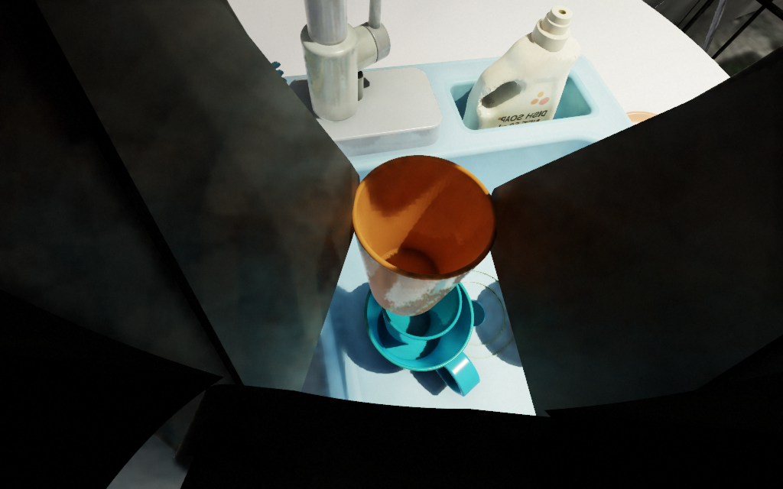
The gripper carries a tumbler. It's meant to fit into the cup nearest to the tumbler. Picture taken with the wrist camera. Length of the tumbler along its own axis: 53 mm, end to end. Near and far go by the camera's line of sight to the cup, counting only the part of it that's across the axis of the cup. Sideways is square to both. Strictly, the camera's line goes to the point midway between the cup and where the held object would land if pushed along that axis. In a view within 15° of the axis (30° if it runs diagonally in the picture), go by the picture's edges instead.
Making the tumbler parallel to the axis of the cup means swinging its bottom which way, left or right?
Left
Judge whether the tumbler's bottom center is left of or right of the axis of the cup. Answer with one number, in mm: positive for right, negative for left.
-9.6
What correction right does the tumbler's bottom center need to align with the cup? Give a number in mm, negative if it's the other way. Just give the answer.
+9.6
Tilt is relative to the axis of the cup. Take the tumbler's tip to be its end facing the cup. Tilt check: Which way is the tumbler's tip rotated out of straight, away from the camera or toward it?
The tip is rotated 3.0° toward the camera.
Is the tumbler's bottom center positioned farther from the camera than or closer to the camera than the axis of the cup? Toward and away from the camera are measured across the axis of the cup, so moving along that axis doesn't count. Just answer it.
Closer
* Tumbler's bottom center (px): [405, 281]
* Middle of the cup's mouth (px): [421, 297]
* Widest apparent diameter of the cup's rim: 78 px
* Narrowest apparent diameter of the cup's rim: 72 px
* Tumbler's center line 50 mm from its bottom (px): [424, 215]
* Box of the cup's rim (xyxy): [383, 261, 459, 336]
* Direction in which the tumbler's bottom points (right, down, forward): [-0.07, 0.47, 0.88]
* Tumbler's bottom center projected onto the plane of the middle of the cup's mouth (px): [398, 299]
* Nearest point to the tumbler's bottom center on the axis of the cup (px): [433, 279]
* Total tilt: 4.0°
